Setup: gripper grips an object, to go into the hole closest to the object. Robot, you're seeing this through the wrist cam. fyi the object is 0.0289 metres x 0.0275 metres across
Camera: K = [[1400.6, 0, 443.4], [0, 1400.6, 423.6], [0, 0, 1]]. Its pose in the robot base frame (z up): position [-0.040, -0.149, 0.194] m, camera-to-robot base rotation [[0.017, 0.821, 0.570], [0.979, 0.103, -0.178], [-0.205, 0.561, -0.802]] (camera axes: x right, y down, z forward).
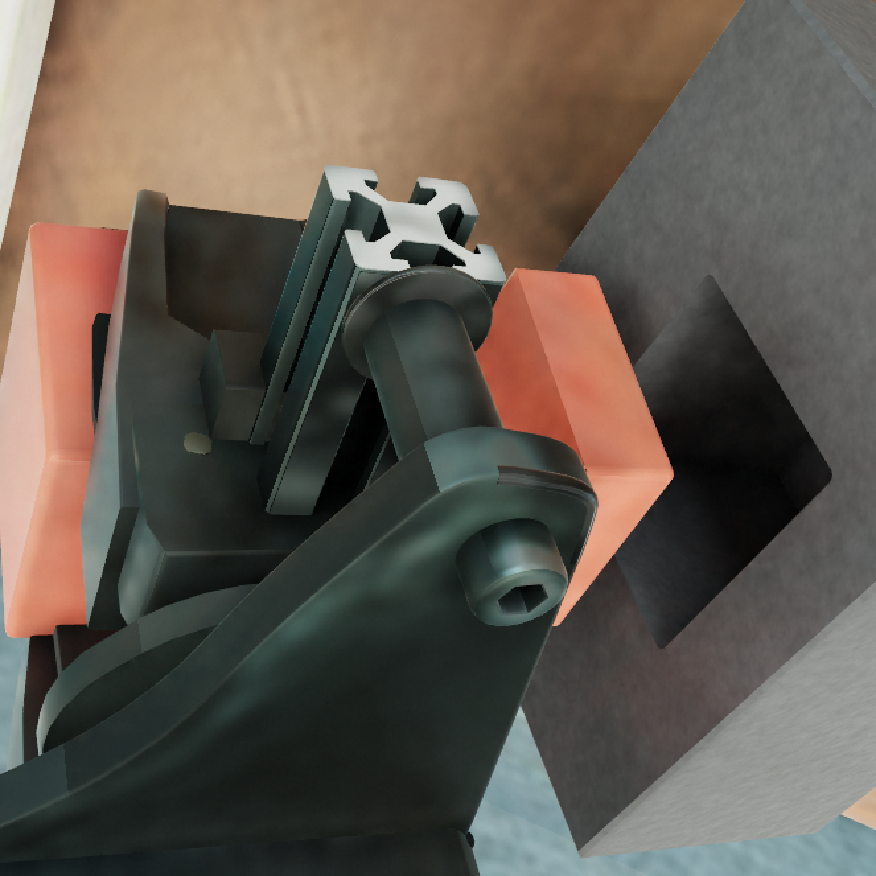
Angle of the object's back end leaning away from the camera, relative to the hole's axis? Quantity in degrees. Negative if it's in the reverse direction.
9
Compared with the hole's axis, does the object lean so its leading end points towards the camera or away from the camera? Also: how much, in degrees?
towards, 9°
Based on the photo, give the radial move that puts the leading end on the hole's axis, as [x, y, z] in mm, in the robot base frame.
[-4.3, 6.7, 5.6]
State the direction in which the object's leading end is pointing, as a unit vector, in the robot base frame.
[0.28, 0.82, -0.49]
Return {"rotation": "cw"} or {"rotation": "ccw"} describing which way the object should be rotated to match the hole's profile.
{"rotation": "ccw"}
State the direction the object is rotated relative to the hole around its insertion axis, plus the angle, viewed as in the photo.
clockwise, 4°
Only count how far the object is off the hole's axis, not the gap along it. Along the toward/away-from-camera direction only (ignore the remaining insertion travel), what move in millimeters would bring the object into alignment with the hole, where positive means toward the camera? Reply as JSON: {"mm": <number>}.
{"mm": 9.8}
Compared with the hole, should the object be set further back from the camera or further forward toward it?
Further forward
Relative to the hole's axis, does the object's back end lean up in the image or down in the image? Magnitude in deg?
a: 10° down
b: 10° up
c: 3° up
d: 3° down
d
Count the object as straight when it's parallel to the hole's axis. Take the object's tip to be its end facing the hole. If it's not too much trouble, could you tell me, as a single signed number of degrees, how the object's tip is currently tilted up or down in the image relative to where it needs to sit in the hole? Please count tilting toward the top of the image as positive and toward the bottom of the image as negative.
+3°
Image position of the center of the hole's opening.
[684, 462]
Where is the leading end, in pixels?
[578, 453]
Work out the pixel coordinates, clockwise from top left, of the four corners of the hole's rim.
[709, 271], [835, 476], [660, 652], [565, 451]
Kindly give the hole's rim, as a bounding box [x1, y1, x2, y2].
[565, 271, 835, 652]
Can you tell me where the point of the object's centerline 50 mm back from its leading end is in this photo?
[122, 436]
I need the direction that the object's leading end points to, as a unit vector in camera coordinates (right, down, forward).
[0.91, 0.04, 0.41]
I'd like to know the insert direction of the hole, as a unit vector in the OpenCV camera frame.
[0.83, 0.09, 0.55]
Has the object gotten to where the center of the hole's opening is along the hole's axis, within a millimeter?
no
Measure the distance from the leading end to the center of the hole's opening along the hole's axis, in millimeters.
6.7 mm
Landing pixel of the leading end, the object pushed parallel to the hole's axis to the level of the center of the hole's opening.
[624, 457]
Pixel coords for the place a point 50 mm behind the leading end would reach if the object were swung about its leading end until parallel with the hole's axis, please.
[149, 411]
